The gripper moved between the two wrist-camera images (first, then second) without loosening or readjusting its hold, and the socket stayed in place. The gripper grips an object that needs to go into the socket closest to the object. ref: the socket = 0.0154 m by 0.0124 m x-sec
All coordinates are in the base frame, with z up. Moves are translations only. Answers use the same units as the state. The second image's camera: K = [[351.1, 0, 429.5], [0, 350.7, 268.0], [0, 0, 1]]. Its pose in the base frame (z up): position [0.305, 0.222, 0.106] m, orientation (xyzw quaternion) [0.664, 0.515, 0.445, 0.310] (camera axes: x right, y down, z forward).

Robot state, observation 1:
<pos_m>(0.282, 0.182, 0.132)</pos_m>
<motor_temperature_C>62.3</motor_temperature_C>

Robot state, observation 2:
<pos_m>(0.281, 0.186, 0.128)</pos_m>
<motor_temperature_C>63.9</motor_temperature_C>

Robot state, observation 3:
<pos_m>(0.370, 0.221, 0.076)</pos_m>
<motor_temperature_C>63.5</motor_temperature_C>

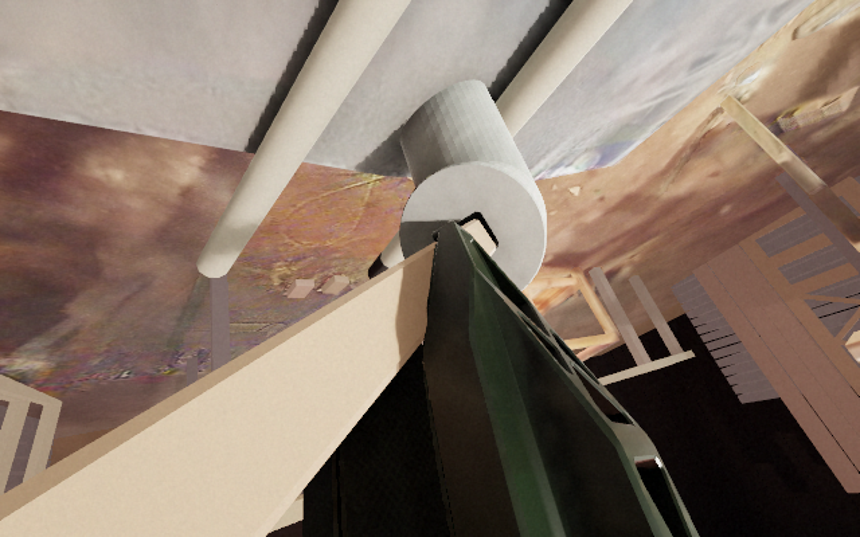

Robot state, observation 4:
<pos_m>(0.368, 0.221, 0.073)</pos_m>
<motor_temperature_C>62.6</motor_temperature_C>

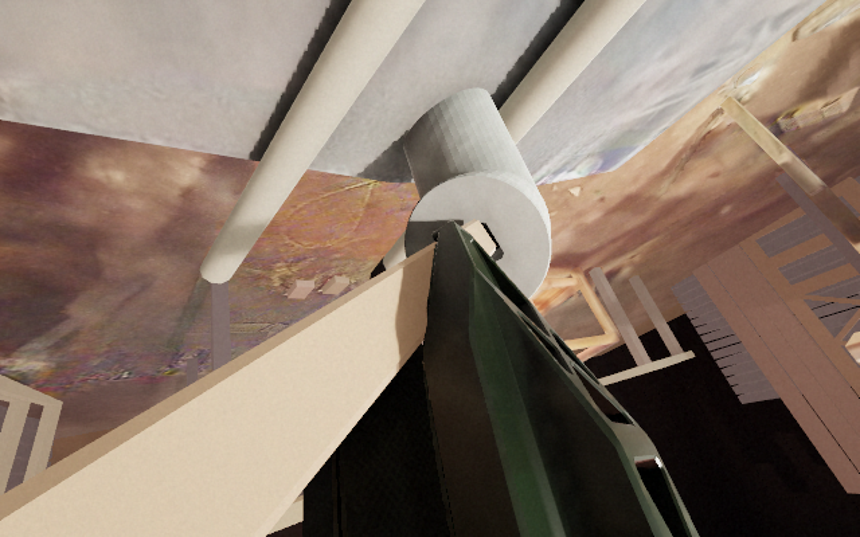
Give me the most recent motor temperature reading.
62.6 C
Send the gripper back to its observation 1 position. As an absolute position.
(0.282, 0.182, 0.132)
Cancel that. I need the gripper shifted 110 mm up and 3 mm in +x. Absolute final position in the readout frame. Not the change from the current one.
(0.371, 0.221, 0.183)
